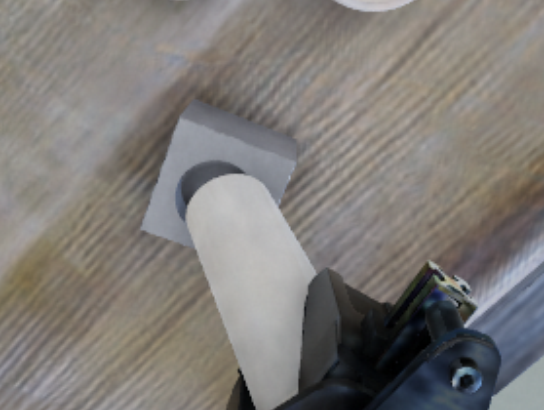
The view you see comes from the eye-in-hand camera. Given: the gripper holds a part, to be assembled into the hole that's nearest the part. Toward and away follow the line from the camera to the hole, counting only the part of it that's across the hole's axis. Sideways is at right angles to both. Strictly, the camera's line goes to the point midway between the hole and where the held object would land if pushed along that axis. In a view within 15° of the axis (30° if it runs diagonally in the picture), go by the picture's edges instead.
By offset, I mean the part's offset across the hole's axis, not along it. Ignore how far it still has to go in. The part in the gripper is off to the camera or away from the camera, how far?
To the camera, 6.0 mm.
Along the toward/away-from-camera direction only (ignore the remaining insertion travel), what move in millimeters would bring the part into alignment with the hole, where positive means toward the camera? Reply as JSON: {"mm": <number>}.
{"mm": -6.0}
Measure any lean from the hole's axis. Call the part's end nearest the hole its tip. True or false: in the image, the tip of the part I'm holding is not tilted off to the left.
False
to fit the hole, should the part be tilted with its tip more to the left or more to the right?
right
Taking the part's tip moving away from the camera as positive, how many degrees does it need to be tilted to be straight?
7°
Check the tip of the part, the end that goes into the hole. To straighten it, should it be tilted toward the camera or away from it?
Away from it
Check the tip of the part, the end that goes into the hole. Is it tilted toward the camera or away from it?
Toward the camera
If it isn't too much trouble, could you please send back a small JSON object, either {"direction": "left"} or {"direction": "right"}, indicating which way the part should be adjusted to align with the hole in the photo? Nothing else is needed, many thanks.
{"direction": "left"}
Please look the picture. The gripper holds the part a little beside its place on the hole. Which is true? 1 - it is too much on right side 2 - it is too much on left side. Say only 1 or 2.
1
